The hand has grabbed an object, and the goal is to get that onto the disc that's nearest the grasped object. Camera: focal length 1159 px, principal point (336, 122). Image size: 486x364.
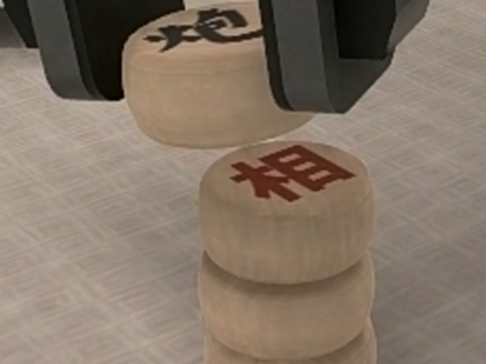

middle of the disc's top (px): (285, 173)
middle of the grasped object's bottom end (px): (233, 112)
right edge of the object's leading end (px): (330, 99)
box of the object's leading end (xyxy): [136, 77, 329, 153]
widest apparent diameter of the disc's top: 171 px
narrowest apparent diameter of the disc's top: 77 px
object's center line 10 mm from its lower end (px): (221, 34)
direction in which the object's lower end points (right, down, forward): [0.11, 0.92, 0.39]
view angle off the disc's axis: 63.0 degrees
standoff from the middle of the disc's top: 14 mm
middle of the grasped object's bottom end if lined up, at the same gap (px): (281, 74)
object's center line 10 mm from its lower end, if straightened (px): (229, 34)
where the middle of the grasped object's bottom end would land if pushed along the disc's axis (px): (239, 217)
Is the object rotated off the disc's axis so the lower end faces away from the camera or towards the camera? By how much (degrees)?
towards, 2.0 degrees
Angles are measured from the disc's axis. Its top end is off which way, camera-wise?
Away from the camera.
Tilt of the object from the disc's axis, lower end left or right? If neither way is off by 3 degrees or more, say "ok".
right
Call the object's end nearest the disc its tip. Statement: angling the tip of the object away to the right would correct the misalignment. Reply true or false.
false
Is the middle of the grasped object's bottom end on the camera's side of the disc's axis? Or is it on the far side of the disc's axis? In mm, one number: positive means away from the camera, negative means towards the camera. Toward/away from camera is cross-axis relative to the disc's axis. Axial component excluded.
-12
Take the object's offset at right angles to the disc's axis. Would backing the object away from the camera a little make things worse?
No
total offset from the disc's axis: 13 mm
